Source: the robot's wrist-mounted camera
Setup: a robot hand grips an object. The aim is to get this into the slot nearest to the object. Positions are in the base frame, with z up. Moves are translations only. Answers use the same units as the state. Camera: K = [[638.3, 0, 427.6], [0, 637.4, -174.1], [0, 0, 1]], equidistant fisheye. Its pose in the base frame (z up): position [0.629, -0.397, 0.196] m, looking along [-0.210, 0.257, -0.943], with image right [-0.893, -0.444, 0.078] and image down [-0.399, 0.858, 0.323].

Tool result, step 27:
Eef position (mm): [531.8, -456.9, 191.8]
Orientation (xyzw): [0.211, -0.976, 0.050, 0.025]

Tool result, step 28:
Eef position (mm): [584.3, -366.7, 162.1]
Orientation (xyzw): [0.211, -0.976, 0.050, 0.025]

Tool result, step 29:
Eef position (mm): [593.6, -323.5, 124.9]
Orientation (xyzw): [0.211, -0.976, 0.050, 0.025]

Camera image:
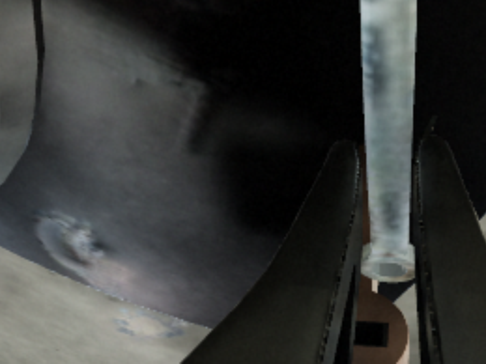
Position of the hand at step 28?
[584.3, -366.7, 162.1]

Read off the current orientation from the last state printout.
[0.211, -0.976, 0.050, 0.025]

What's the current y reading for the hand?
-323.5 mm
